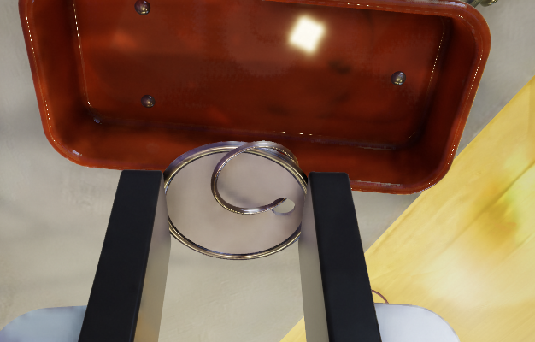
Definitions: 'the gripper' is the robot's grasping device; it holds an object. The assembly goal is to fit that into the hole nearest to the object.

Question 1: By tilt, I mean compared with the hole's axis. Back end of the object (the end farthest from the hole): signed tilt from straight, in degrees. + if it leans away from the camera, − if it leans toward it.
6°

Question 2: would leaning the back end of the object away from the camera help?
no

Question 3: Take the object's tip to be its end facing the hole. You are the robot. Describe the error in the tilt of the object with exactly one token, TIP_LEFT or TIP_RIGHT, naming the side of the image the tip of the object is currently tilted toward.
TIP_LEFT

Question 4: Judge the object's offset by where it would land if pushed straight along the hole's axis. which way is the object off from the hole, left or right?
right

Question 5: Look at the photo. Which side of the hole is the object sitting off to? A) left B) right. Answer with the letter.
B

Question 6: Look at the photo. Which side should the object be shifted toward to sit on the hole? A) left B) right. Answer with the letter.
A

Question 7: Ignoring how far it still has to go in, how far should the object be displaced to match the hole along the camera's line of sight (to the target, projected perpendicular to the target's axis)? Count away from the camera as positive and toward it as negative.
-7.9 mm

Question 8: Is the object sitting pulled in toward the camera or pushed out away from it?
Pushed out away from the camera, 7.9 mm.
